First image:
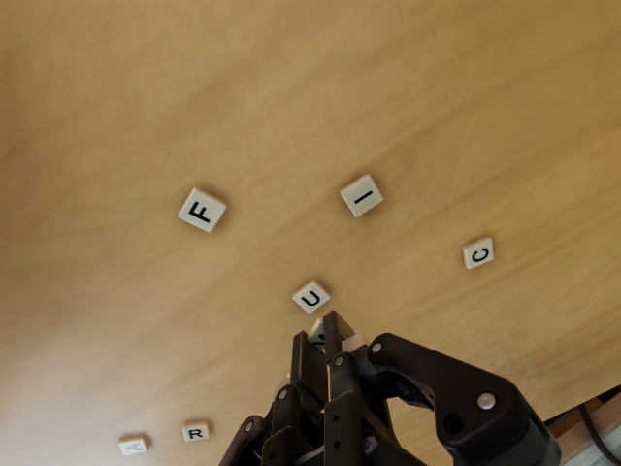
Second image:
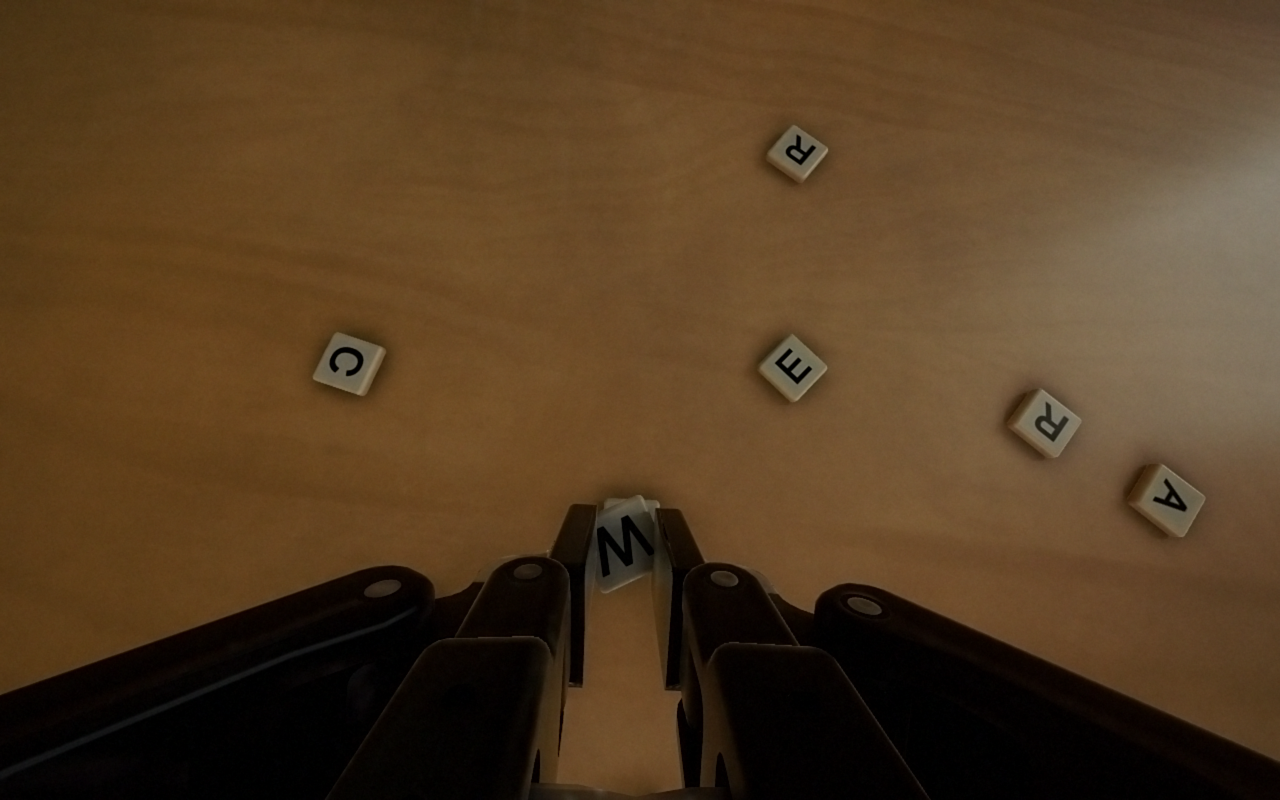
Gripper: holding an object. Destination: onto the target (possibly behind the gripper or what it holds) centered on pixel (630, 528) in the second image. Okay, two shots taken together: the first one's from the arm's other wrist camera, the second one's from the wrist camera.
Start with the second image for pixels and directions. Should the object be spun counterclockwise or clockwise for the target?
Clockwise
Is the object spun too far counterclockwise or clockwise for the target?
Counterclockwise
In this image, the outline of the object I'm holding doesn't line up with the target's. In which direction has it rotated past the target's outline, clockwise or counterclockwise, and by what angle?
Counterclockwise, 26.1°.
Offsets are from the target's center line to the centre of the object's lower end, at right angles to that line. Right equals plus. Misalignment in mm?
-2.5 mm
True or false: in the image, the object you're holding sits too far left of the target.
True
